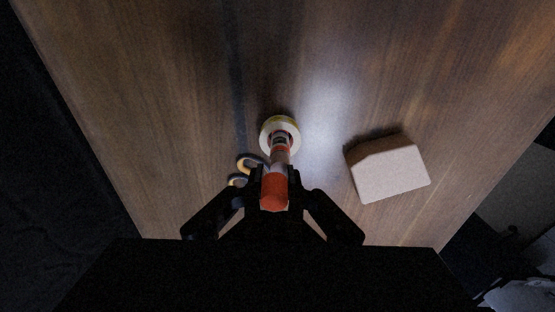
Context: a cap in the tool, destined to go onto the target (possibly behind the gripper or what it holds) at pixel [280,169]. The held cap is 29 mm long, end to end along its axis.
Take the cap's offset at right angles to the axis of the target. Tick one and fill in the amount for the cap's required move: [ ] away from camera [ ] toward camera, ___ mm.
Away from camera, 3.3 mm
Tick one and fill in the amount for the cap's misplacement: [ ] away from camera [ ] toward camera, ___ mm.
Toward camera, 3.3 mm
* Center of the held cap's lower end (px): (274, 181)
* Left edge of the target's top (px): (269, 169)
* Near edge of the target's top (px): (280, 161)
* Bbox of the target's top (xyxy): [270, 161, 290, 177]
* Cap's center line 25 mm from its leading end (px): (274, 200)
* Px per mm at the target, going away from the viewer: 0.7
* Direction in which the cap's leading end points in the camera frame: [0.01, -0.63, 0.78]
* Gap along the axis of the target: 24.6 mm
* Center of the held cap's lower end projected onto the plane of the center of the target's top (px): (275, 167)
